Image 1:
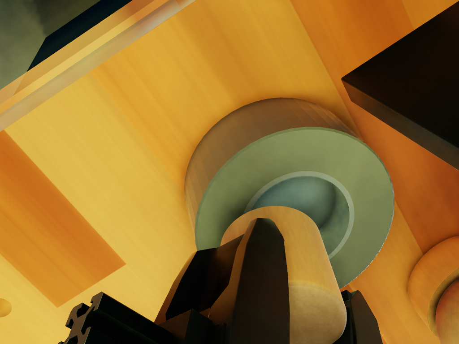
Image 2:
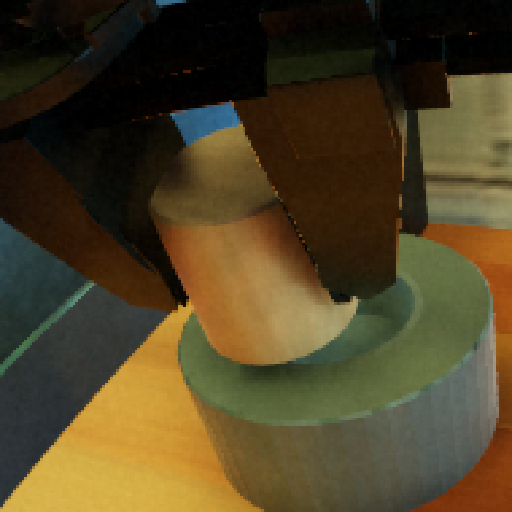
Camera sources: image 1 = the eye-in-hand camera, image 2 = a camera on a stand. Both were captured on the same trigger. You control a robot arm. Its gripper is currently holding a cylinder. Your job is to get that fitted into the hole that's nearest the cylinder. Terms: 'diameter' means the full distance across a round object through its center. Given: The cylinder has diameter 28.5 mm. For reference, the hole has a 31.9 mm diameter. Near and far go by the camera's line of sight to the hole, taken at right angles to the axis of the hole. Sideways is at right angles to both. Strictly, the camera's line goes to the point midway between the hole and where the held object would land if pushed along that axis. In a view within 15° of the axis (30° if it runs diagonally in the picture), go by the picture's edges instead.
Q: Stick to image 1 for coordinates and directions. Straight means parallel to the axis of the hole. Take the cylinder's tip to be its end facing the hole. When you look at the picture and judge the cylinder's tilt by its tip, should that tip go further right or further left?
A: The tip should go further left.
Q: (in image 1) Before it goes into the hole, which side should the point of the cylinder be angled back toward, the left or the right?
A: It should be angled back toward the left.
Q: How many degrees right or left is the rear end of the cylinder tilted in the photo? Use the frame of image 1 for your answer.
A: 9° left.
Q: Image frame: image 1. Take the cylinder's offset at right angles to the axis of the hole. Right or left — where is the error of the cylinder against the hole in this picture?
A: Left
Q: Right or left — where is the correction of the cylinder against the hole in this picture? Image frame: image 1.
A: Right
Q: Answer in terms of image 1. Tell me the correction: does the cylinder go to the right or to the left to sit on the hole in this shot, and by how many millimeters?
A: To the right, 9.9 millimeters
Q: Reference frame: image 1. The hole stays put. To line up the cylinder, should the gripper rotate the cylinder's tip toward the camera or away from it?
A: Rotate the tip 3° away from the camera.
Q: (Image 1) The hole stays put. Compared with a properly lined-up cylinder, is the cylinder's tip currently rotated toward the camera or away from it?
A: The tip is rotated 3° toward the camera.
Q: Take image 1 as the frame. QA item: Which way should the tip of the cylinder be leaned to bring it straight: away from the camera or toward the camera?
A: The tip should be leaned 3° away from the camera.
